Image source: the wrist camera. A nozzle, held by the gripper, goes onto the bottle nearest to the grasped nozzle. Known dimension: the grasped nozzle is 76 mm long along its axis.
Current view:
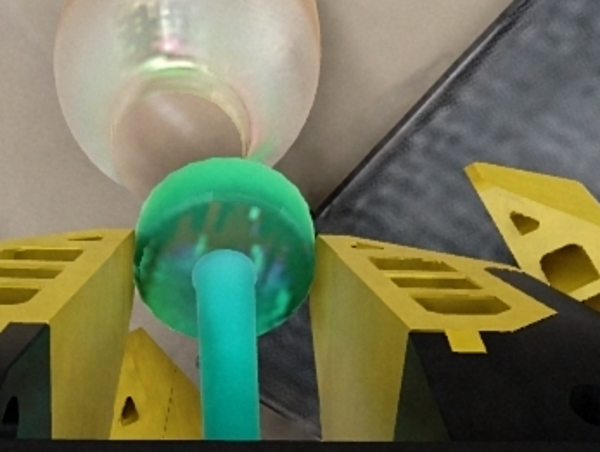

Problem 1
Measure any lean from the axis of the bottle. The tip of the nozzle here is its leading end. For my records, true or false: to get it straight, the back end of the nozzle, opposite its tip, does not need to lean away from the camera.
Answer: True
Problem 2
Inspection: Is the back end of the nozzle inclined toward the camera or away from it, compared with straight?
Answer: The back end is inclined 4° away from the camera.
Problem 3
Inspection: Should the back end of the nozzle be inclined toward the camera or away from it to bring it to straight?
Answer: The back end should be inclined 4° toward the camera.
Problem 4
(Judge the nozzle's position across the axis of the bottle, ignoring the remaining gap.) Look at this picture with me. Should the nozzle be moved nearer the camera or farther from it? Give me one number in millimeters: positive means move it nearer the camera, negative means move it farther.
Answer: +11.6 mm
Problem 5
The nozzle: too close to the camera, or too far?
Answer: Too far
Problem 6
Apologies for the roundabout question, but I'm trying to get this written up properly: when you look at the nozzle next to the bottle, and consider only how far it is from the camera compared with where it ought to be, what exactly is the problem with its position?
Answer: It's too far from the camera
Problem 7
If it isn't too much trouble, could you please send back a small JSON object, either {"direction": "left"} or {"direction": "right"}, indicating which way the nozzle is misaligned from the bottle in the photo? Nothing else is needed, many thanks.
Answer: {"direction": "right"}
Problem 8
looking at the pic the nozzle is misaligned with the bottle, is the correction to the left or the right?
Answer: to the left
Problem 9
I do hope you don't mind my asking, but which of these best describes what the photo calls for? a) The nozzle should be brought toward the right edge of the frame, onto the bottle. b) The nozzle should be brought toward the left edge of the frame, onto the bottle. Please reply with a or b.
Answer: b
